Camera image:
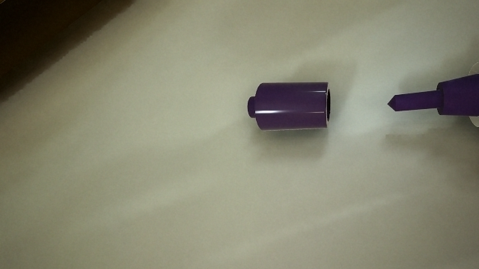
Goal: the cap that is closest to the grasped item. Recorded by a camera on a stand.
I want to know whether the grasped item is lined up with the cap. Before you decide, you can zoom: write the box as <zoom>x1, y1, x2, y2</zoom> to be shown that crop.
<zoom>279, 10, 479, 210</zoom>
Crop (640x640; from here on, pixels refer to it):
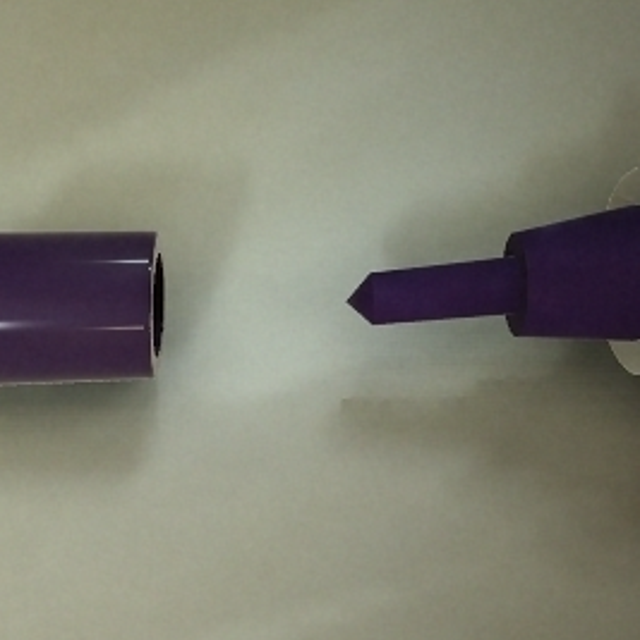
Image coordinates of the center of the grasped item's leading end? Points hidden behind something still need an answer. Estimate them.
[345, 301]
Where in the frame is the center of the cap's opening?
[158, 305]
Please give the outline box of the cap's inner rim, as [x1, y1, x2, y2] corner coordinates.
[152, 253, 163, 357]
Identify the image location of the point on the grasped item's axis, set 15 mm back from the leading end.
[562, 280]
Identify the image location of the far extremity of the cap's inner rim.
[163, 305]
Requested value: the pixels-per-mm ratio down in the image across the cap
9.3
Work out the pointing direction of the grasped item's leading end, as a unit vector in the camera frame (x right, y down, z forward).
[-0.84, 0.04, 0.54]
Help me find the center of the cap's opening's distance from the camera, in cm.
8.1 cm
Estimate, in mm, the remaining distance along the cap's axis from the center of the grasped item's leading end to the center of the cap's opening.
17 mm
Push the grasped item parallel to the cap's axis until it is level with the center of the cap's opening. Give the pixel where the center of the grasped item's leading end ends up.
[157, 306]
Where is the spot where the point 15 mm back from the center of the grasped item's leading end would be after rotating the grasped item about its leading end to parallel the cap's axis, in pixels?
[556, 296]
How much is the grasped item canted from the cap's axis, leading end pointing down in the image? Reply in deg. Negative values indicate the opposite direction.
5
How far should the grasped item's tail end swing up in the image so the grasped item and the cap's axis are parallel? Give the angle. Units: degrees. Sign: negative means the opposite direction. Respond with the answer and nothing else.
-5
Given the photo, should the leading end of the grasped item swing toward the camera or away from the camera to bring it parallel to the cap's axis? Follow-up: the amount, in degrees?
toward, 4°
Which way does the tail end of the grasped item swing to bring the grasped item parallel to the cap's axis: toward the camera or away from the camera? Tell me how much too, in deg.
away, 4°
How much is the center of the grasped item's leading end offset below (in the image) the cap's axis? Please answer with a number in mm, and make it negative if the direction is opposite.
0
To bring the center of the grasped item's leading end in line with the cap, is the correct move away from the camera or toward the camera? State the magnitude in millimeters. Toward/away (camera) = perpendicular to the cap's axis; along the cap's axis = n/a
Unclear from this view: somewhere between 4 mm toward and 7 mm away. I'd look again from closer, or from another side.
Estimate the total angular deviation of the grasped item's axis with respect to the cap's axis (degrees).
7°
